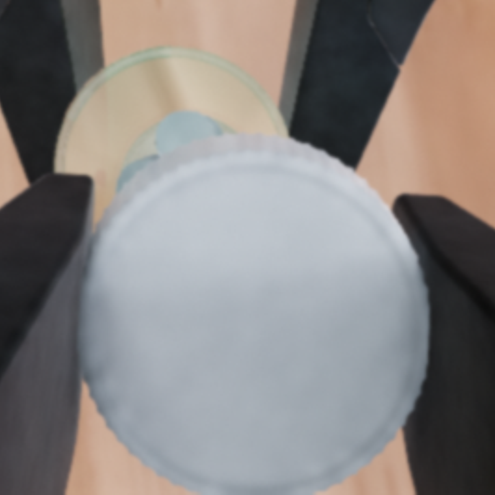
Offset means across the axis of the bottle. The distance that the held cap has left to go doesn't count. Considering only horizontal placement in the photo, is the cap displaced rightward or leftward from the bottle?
It's displaced rightward.
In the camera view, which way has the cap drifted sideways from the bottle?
To the right
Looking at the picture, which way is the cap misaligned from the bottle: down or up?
Down
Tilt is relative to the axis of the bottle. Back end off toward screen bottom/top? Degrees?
Toward screen bottom, 16.1°
